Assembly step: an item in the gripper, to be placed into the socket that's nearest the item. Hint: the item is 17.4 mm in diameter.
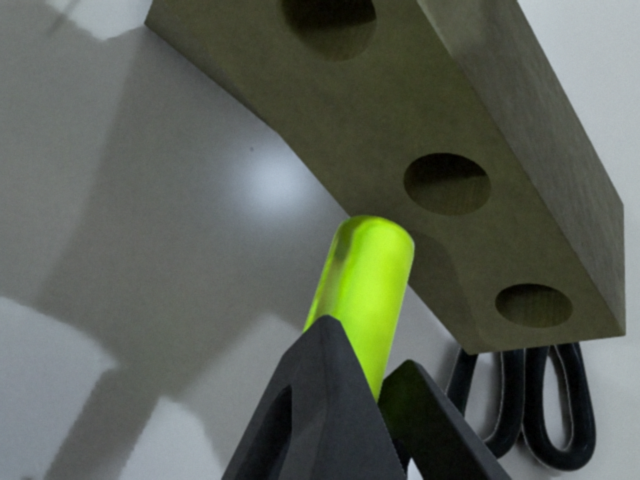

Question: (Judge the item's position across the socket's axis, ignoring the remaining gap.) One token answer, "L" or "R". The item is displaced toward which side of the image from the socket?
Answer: L

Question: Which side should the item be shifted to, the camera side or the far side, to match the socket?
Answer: The camera side, 8.4 mm.

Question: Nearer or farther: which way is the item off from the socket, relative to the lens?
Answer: Farther

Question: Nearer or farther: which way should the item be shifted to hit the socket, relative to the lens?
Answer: Nearer

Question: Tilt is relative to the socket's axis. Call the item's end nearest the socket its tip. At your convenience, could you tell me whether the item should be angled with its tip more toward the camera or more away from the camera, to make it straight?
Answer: Away
